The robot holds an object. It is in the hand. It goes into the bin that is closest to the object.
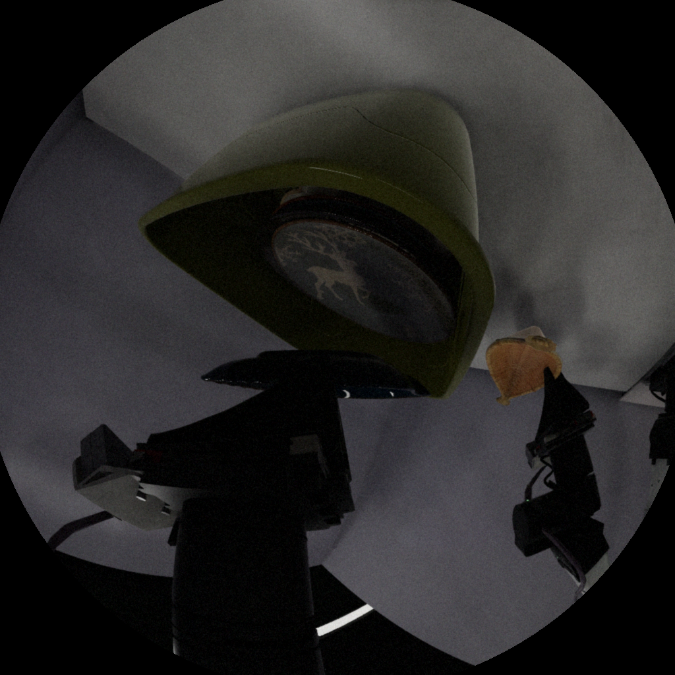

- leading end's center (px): (334,361)
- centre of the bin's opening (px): (324,337)
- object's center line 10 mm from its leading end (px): (333,371)
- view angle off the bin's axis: 78.5°
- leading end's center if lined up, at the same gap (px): (316,356)
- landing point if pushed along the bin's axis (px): (342,342)
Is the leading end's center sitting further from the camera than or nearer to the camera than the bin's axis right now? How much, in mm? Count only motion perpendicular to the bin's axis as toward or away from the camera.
Can't tell exactly from this view: somewhere between 16 mm nearer and 6 mm further. I'd look again from closer, or from another side.
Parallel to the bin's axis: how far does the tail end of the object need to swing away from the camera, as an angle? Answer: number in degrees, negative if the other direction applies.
5.3
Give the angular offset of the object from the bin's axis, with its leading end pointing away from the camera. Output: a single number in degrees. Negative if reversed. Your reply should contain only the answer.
5.3
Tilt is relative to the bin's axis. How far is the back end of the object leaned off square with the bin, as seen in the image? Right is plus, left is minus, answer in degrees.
20.1°
